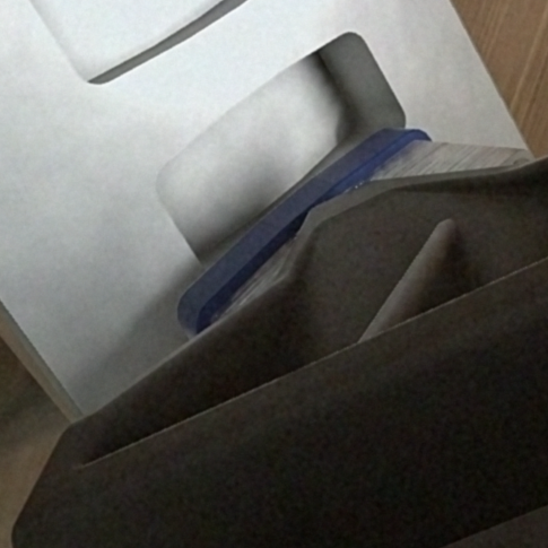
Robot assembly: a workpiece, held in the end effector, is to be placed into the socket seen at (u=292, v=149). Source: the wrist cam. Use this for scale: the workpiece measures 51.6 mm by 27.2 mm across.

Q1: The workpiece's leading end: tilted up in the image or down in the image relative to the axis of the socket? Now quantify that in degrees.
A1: Up, 0.9°
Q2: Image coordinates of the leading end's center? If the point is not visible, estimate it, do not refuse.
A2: (318, 258)
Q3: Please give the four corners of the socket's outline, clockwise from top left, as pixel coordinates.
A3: (140, 171), (353, 19), (415, 130), (222, 297)
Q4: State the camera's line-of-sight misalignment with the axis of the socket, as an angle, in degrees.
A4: 27.3°
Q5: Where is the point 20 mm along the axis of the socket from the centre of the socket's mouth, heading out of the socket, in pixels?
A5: (344, 154)
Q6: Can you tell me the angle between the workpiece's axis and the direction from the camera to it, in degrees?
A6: 30.2°
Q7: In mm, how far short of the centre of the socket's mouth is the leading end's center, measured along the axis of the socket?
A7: 12 mm
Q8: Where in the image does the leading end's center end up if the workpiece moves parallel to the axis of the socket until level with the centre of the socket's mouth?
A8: (287, 248)
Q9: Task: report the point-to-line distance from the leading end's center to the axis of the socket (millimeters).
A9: 19 mm
